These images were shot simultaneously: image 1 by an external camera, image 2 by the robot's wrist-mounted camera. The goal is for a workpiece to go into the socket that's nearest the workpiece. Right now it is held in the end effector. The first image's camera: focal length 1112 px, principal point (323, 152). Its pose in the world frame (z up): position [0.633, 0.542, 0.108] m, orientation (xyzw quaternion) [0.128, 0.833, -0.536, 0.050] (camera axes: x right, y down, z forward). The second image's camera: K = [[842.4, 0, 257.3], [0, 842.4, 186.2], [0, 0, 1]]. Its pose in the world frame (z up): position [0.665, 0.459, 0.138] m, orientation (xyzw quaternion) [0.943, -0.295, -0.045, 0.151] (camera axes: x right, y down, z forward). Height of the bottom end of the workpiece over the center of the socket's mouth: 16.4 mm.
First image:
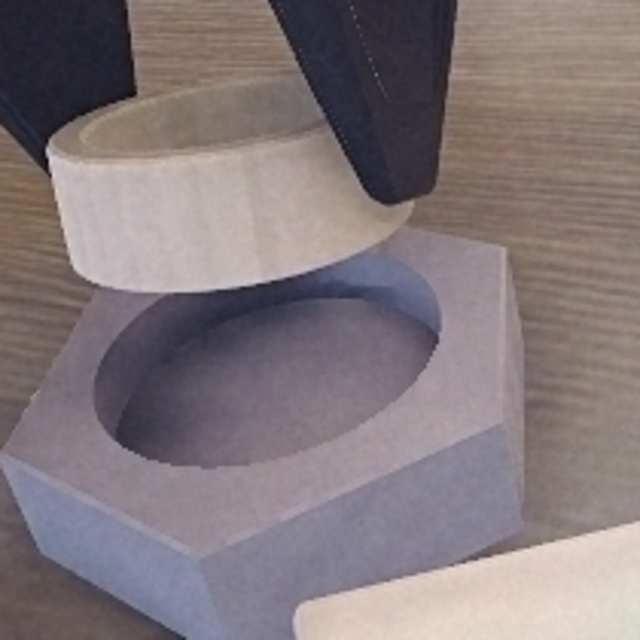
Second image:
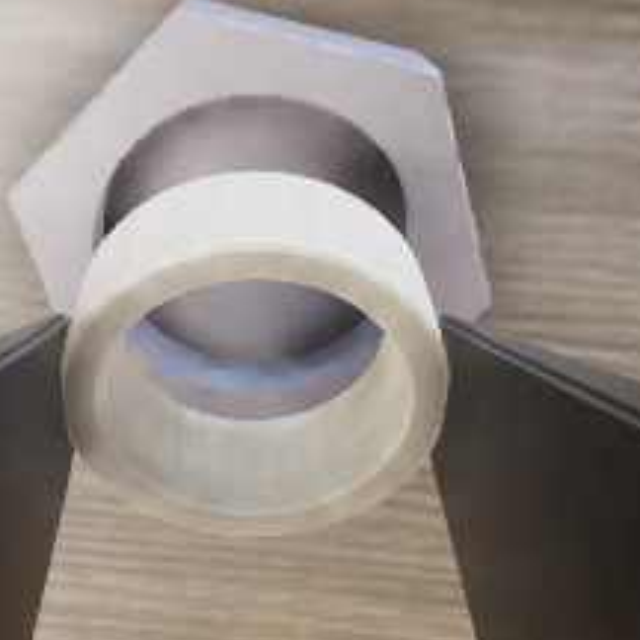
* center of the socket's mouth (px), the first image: (265, 342)
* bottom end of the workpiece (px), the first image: (243, 224)
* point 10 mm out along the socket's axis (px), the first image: (245, 277)
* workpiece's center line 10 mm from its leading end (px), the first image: (229, 146)
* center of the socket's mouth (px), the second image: (255, 252)
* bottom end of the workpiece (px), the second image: (253, 321)
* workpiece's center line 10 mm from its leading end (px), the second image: (254, 377)
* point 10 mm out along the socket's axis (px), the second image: (255, 282)
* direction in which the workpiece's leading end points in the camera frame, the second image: [-0.01, -0.49, 0.87]
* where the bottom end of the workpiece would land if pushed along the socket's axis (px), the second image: (253, 267)
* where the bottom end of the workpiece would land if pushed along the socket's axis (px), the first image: (275, 332)
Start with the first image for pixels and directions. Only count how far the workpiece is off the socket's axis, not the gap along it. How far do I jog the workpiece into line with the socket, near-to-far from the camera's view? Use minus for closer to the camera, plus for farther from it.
-1.7 mm
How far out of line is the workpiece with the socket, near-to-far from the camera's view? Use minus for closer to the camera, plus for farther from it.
+1.7 mm
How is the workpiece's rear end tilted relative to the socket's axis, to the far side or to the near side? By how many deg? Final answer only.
far side, 9°
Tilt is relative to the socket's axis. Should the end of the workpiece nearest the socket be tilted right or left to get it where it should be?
right
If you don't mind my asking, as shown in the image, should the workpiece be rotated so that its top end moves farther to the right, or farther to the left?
Its top end should move 6° farther to the left.
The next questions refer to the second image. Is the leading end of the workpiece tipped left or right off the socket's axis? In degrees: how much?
left, 1°
